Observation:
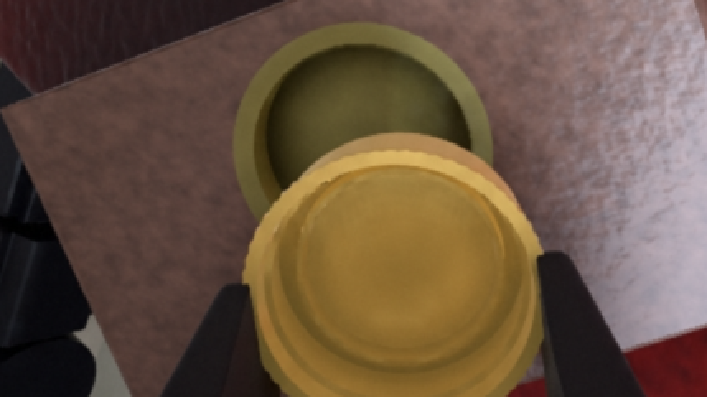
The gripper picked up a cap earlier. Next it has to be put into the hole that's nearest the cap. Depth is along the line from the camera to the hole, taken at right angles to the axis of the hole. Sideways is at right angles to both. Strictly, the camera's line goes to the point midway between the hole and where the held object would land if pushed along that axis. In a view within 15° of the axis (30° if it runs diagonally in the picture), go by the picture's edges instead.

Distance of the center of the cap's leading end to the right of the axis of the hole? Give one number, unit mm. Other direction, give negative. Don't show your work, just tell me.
10.4
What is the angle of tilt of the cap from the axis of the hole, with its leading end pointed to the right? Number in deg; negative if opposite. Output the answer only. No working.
-4
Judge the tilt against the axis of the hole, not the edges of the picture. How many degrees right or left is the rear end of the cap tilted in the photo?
4° right.
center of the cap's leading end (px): (401,256)
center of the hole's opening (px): (362,153)
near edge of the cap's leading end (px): (457,142)
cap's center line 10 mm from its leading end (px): (397,288)
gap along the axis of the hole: 34.6 mm
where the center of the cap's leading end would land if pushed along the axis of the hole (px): (427,179)
